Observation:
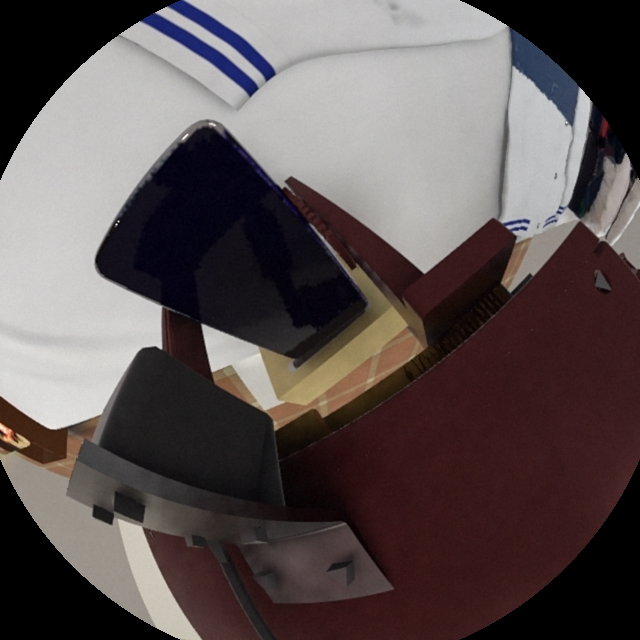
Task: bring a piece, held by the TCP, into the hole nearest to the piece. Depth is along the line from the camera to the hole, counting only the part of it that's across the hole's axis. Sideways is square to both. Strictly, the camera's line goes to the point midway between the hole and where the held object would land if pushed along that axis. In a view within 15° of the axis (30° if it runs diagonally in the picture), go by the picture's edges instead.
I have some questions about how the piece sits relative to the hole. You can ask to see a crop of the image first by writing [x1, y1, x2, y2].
[110, 60, 480, 430]
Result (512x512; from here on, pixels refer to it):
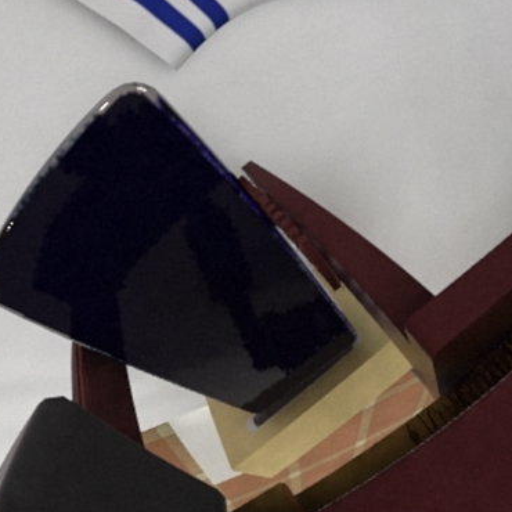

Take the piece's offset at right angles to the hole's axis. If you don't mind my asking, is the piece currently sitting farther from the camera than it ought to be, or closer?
closer

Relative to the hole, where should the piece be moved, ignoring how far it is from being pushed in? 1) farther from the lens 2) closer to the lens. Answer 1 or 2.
1

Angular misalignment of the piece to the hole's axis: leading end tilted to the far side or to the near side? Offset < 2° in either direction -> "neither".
far side

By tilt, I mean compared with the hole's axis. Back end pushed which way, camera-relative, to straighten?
Away from the camera.

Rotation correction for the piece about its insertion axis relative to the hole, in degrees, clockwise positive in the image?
-2.4

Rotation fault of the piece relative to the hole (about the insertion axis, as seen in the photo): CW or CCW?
CW
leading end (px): (306, 375)
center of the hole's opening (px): (300, 384)
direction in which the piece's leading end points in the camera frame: [0.46, 0.33, 0.83]
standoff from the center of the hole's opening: 3 mm
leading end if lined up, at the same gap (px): (298, 382)
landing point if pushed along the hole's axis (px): (308, 377)
